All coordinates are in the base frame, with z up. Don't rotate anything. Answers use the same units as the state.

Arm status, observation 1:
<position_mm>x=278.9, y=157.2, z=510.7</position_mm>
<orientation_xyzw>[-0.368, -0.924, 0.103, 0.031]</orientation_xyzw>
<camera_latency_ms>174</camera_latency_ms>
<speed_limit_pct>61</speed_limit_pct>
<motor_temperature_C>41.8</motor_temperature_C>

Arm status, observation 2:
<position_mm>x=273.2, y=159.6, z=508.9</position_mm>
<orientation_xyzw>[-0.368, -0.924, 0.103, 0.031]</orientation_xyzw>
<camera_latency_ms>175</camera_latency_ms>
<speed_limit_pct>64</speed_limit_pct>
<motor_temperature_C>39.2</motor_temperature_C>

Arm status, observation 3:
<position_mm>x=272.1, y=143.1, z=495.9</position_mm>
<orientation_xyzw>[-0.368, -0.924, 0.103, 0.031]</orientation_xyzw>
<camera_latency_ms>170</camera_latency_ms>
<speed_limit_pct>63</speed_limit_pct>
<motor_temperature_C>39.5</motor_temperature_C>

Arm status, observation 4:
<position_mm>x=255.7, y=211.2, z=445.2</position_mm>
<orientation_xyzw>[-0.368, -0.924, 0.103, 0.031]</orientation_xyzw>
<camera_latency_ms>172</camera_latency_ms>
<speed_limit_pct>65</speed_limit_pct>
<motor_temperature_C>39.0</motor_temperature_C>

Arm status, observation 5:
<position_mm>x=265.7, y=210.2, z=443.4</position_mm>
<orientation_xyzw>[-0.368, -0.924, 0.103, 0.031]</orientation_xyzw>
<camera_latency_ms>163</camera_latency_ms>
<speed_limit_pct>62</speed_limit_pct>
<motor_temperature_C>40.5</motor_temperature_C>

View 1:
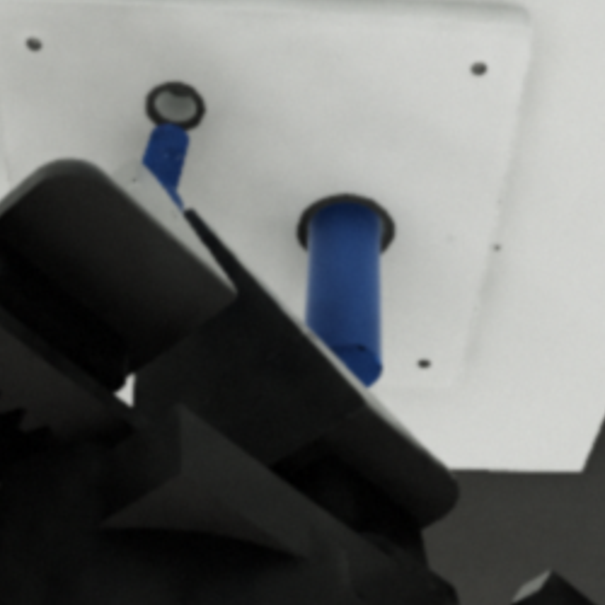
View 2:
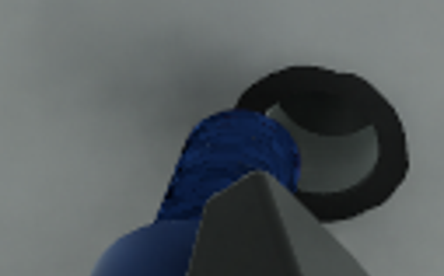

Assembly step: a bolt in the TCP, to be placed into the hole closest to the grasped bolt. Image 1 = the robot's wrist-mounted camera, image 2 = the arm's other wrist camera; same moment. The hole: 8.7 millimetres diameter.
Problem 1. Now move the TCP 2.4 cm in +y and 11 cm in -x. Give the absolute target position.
x=155.7, y=234.2, z=443.4
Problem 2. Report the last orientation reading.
[-0.368, -0.924, 0.103, 0.031]
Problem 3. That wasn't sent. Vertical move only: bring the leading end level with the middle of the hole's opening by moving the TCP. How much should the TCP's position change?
x=0.0, y=0.0, z=-4.5
